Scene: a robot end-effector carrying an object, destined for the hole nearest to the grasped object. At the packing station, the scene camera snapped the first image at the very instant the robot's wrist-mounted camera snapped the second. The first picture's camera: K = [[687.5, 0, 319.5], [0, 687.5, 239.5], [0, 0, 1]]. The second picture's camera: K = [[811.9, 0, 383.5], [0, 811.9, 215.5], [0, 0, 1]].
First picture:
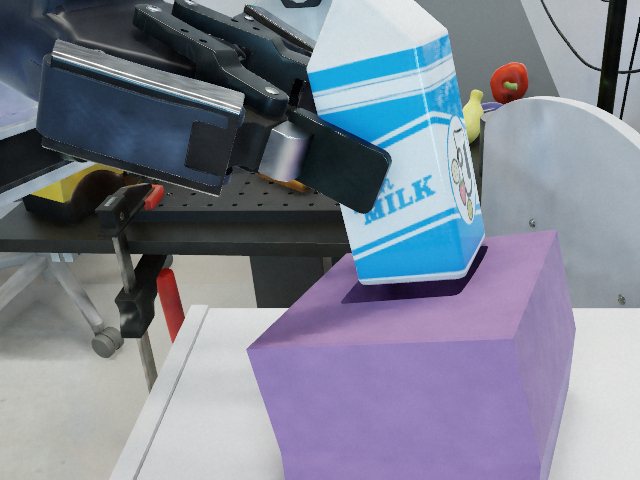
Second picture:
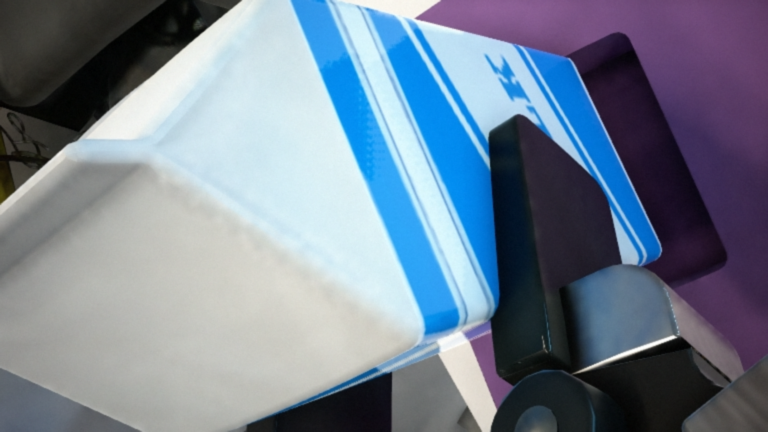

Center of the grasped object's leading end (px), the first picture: (424, 262)
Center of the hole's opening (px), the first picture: (416, 273)
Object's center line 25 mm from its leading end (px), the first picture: (410, 197)
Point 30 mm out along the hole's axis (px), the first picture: (396, 195)
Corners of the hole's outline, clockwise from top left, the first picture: (381, 256), (492, 244), (461, 295), (336, 304)
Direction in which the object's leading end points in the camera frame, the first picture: [0.24, 0.93, 0.29]
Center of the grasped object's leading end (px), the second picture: (528, 198)
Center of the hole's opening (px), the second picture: (563, 194)
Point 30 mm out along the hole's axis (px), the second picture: (487, 210)
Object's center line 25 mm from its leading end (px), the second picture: (462, 205)
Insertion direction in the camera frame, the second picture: [0.57, -0.10, 0.82]
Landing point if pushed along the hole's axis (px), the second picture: (533, 197)
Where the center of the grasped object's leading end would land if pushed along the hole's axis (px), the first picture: (426, 266)
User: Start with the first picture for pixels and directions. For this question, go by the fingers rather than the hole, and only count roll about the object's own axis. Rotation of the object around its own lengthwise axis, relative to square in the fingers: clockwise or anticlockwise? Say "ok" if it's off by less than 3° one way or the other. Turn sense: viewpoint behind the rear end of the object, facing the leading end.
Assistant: ok
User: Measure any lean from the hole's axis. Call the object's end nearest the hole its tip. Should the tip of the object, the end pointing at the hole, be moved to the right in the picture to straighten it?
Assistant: Yes
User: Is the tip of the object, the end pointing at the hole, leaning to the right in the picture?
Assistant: No
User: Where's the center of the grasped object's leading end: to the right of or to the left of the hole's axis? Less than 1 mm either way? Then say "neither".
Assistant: Right
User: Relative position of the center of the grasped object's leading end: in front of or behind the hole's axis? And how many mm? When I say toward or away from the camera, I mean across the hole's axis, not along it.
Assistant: 4.6 mm behind
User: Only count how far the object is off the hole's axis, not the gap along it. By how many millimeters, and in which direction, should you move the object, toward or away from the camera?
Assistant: 4.6 mm toward the camera
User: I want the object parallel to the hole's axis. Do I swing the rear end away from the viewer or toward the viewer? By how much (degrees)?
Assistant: 1.4° away
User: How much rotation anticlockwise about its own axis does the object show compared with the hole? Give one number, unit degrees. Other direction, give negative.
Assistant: 2.4
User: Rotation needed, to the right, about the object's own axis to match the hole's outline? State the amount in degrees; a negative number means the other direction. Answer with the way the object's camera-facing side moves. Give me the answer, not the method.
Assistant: -2.4
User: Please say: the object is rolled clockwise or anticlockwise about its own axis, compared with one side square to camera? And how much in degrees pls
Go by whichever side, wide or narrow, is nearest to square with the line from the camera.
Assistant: 19.5° clockwise
